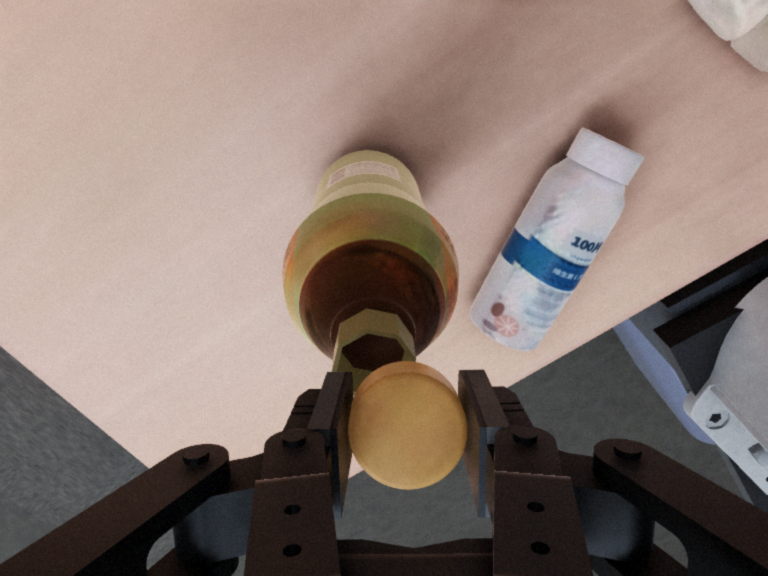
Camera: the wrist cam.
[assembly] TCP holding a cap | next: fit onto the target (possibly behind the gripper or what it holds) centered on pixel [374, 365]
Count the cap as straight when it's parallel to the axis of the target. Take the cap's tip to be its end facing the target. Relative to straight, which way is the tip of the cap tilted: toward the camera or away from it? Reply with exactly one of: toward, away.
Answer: away
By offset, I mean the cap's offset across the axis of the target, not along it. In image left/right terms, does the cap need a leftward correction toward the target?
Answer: Yes
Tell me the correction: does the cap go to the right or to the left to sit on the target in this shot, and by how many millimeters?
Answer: To the left, 8 millimeters
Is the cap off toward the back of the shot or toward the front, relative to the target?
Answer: Toward the back
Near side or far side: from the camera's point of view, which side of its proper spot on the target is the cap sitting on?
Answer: Far side
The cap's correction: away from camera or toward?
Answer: Toward the camera.
